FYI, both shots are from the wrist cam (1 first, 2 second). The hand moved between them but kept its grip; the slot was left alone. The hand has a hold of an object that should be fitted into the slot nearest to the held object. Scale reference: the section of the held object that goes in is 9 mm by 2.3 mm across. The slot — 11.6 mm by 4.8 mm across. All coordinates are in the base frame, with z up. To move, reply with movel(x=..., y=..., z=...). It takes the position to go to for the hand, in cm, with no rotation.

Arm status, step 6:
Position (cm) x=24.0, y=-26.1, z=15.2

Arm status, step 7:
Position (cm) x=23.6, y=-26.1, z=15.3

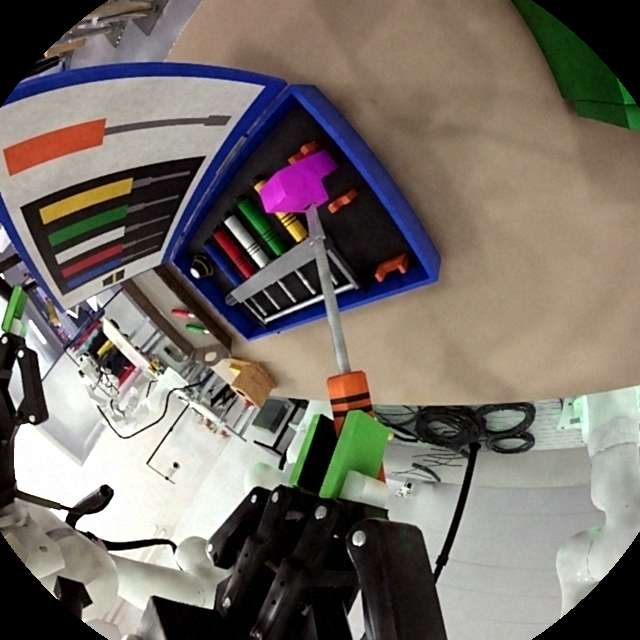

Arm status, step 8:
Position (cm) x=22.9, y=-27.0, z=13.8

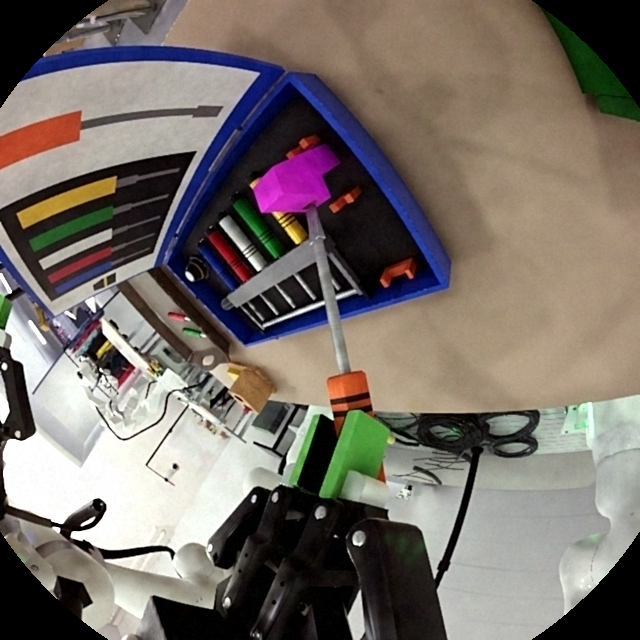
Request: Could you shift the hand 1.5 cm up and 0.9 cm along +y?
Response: movel(x=22.9, y=-26.1, z=15.3)
